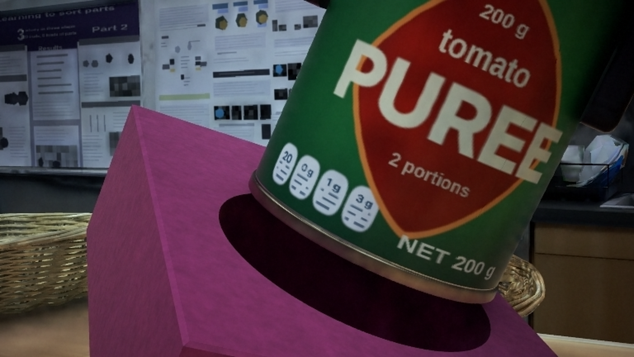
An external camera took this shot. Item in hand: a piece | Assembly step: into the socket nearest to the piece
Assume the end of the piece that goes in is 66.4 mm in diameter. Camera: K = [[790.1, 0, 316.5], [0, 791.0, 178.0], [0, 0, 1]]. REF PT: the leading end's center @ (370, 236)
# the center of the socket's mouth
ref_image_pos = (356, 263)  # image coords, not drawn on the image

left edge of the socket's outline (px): (226, 200)
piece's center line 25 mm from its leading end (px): (413, 145)
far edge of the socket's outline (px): (374, 225)
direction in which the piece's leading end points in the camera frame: [-0.40, 0.90, 0.17]
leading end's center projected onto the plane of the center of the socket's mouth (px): (363, 251)

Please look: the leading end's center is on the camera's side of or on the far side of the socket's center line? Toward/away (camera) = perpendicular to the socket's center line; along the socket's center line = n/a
far side

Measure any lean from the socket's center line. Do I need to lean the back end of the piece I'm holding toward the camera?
Yes.
